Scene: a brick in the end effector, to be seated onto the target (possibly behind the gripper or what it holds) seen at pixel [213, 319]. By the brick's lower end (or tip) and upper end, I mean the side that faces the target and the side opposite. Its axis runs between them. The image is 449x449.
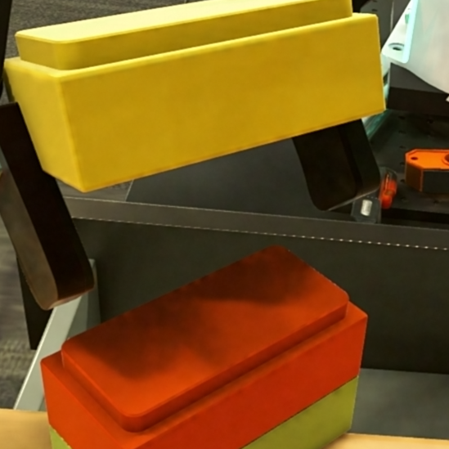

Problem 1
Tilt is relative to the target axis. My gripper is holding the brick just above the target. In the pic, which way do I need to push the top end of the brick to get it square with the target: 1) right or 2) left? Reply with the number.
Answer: 1
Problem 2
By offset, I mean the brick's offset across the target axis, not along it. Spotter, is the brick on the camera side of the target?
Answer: No
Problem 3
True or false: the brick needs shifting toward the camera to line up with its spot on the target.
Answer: True
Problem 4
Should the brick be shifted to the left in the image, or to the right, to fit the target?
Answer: It should be shifted to the right.
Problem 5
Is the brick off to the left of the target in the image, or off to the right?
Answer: It's off to the left.
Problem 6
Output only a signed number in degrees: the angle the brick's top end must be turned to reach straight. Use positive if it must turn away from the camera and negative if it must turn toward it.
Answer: -17
